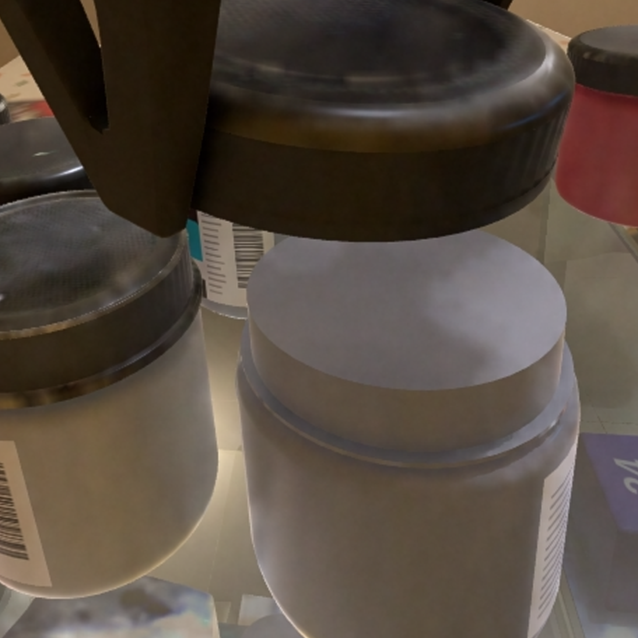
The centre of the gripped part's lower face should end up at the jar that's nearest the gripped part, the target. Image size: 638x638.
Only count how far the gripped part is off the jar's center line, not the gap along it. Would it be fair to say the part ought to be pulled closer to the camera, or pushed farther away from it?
pushed
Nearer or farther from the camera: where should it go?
farther
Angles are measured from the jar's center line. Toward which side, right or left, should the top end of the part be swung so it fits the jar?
left
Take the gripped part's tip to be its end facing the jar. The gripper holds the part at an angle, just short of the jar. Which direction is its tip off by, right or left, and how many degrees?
Left, 8 degrees
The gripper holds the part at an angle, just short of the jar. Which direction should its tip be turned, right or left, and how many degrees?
Right, 8 degrees
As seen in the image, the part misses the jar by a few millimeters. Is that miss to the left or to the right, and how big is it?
To the left, 12 mm
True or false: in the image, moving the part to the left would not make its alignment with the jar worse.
False
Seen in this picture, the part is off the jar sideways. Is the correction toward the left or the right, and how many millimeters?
Toward the right, 12 mm
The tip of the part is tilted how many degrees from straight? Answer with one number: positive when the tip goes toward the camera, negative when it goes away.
-6°
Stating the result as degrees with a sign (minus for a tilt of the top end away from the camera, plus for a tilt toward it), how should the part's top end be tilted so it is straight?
-6°
